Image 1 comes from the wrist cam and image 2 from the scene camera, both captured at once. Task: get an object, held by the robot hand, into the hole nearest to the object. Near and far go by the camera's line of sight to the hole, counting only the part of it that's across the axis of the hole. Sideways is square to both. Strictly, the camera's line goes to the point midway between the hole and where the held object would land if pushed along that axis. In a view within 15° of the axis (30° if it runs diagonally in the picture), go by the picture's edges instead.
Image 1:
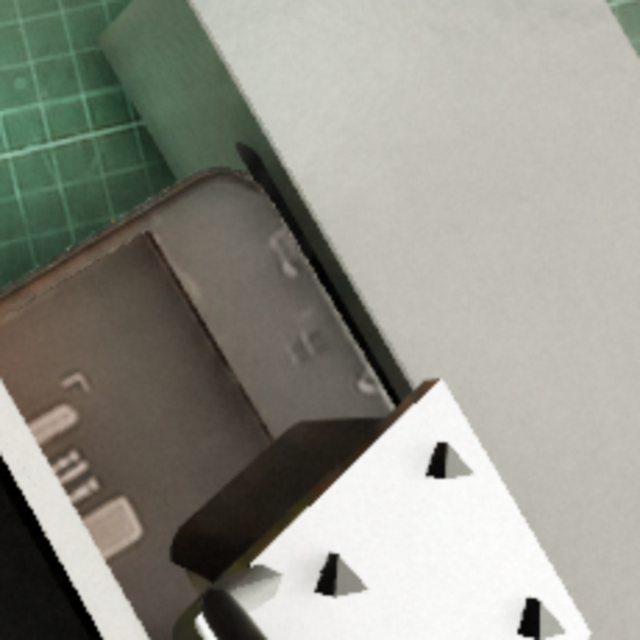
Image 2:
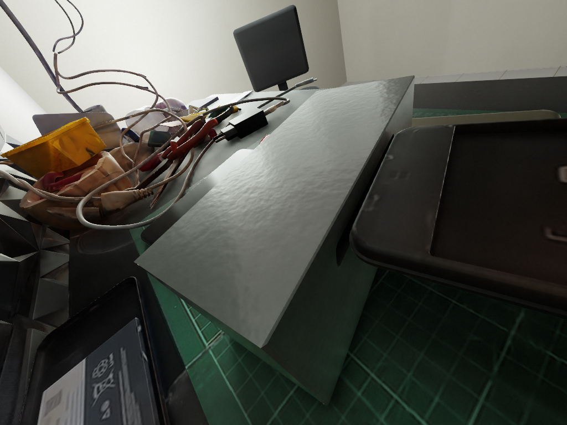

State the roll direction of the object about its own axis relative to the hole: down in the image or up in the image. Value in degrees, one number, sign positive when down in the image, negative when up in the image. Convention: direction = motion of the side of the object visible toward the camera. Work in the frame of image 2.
1
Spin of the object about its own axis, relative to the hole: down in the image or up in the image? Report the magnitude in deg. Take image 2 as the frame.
1° down
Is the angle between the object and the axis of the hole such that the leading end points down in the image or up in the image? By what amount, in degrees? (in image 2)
1° down
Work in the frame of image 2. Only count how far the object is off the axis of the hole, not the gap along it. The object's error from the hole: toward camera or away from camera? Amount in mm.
Toward camera, 4.2 mm.
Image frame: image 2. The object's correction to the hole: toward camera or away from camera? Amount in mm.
Away from camera, 4.2 mm.
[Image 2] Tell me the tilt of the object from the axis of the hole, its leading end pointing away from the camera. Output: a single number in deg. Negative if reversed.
0
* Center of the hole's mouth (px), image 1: (345, 322)
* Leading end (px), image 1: (346, 323)
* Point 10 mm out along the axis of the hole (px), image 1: (296, 352)
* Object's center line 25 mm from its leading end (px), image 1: (220, 402)
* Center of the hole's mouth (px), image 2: (371, 187)
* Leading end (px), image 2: (373, 179)
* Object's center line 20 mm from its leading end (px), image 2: (438, 183)
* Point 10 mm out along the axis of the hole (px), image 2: (399, 190)
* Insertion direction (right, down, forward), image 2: [-0.80, -0.17, 0.57]
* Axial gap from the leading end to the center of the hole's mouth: 1.4 mm
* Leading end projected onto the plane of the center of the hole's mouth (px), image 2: (369, 179)
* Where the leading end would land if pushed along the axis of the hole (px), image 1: (353, 319)
